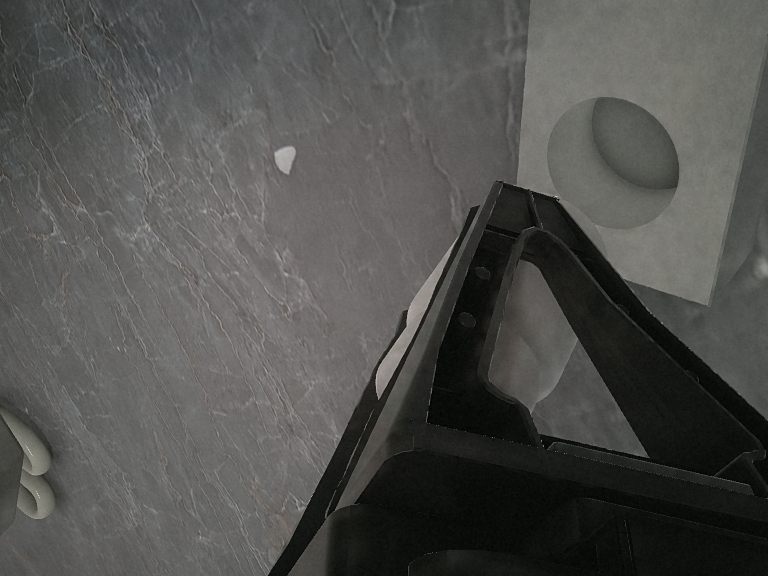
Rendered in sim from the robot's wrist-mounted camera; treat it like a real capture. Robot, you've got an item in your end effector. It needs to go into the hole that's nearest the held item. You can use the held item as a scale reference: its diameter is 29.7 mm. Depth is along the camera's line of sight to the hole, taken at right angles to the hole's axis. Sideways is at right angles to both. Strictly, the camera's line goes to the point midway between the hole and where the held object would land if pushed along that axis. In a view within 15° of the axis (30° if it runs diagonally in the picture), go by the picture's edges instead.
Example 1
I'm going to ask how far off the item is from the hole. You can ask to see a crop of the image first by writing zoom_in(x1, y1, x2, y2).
zoom_in(418, 60, 768, 410)
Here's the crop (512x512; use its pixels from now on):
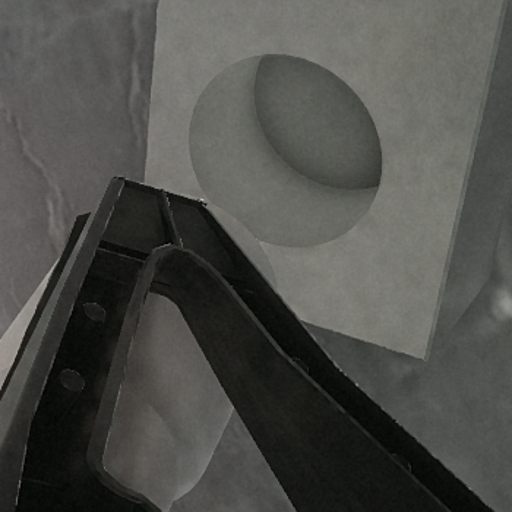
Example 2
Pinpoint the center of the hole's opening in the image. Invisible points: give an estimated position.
(281, 153)
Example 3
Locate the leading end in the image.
(176, 276)
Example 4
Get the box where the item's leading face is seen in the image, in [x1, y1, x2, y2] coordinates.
[80, 186, 278, 359]
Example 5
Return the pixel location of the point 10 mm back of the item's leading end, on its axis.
(153, 315)
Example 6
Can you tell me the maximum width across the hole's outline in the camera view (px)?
205 px
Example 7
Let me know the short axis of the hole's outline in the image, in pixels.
180 px
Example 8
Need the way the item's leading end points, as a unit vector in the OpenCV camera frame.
[0.43, -0.56, 0.71]
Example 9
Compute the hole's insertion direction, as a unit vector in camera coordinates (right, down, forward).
[0.58, -0.44, 0.68]
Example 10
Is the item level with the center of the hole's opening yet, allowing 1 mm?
No
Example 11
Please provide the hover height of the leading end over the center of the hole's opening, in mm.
36 mm
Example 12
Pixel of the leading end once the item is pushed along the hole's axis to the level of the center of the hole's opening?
(280, 183)
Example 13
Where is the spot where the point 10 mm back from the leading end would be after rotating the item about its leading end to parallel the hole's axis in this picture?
(141, 306)
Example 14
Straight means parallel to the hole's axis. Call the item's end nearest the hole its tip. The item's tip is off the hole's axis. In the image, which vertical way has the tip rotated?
Up
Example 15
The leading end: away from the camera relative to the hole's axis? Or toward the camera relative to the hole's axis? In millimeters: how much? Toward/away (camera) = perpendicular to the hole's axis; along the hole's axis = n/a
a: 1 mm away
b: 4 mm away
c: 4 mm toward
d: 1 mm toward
b
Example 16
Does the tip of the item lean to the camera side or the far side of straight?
It leans to the far side, by 2°.
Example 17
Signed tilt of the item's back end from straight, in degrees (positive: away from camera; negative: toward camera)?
-2°
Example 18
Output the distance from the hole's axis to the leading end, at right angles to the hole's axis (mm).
5 mm
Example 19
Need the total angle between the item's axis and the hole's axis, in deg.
11°
